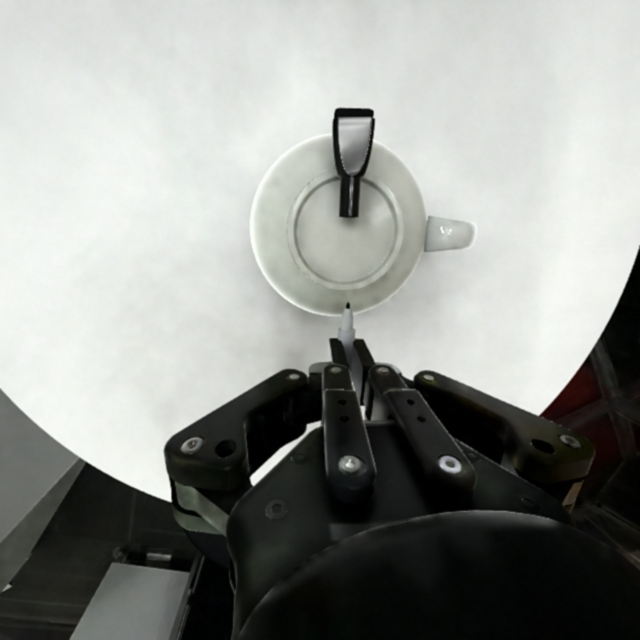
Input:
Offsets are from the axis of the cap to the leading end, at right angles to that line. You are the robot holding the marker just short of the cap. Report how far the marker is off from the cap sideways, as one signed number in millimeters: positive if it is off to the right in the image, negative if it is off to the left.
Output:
+2.0 mm
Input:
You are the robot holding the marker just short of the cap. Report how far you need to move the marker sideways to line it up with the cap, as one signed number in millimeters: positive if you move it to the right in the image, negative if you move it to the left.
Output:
-2.0 mm
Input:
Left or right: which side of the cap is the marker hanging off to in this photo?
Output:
right
